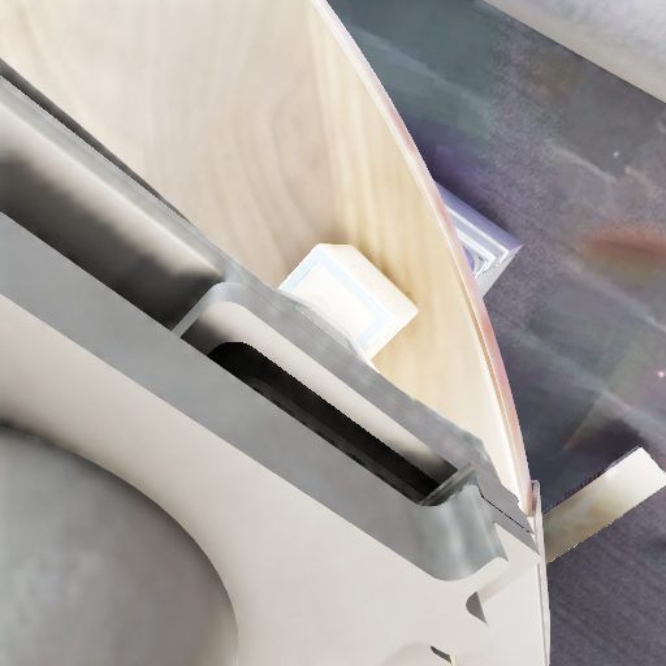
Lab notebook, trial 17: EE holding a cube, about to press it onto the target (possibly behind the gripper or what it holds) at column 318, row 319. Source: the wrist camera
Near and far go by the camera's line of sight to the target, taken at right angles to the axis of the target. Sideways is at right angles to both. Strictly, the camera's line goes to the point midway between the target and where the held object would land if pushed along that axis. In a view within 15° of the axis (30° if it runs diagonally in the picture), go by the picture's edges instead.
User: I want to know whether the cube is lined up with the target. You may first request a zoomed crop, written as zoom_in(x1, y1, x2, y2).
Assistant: zoom_in(170, 200, 550, 580)
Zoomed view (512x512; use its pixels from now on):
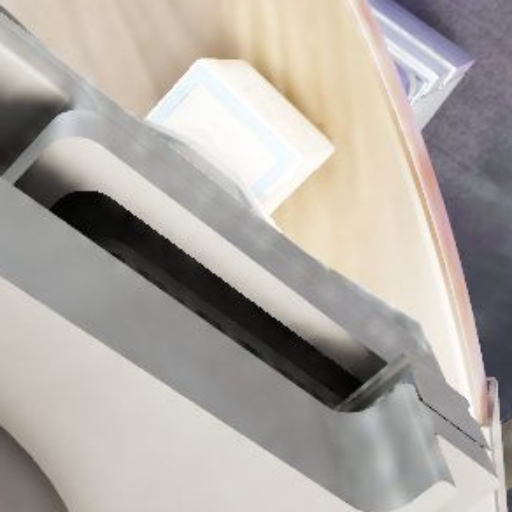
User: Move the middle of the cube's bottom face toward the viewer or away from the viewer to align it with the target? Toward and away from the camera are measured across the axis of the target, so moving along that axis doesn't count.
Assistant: toward
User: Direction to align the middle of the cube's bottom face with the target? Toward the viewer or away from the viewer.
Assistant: toward
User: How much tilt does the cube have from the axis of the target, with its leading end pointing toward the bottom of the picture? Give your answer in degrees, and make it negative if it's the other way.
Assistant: 6.3
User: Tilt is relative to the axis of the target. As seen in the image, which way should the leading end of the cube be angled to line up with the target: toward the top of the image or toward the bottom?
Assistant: top
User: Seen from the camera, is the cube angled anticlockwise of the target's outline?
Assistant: No
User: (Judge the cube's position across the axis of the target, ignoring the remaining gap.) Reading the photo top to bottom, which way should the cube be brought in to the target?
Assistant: Toward the top
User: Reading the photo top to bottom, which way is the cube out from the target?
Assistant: Toward the bottom
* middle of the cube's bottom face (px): (194, 232)
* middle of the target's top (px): (200, 160)
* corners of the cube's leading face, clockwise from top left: (99, 215), (203, 124), (297, 250), (184, 337)
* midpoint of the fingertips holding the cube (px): (150, 221)
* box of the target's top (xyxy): [108, 58, 298, 259]
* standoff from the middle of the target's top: 4.1 mm
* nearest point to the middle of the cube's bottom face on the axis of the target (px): (192, 163)
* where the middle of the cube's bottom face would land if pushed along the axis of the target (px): (201, 227)
